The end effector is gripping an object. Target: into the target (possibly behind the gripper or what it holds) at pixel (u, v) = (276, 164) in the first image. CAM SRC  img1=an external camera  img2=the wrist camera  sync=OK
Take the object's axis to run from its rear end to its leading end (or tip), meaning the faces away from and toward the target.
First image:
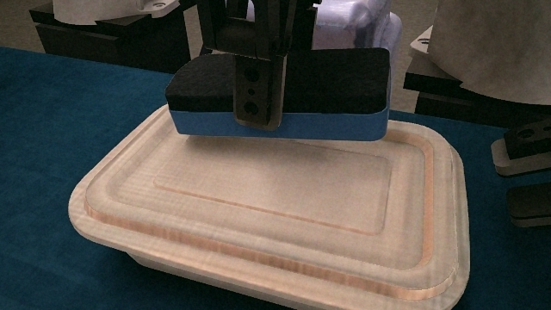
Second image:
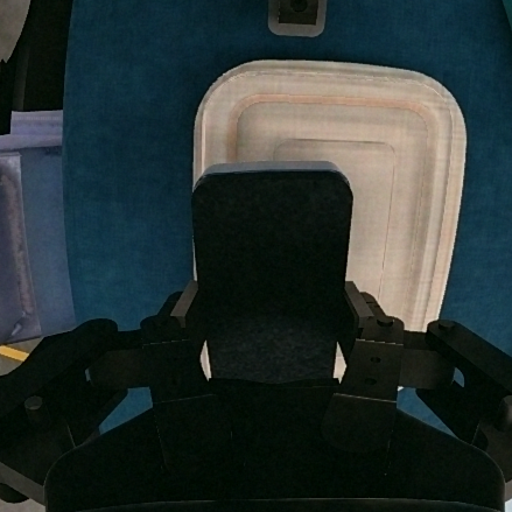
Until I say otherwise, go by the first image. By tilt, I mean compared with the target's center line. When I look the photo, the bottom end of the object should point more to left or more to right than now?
left
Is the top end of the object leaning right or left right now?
Left
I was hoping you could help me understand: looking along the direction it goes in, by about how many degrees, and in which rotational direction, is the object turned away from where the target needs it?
2° counterclockwise
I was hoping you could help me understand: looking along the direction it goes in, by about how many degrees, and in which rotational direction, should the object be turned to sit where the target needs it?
2° clockwise
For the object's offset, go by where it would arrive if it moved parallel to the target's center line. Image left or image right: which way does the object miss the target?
Image right
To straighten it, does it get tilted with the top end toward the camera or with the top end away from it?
Top toward
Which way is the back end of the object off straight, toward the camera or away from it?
Away from the camera, by 2°.
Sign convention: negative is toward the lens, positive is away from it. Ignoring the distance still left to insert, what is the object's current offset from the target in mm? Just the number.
27.5
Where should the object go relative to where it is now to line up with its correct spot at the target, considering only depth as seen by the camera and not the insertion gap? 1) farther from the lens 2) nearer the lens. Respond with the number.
2
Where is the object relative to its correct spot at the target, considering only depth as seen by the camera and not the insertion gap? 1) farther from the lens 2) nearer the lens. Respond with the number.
1
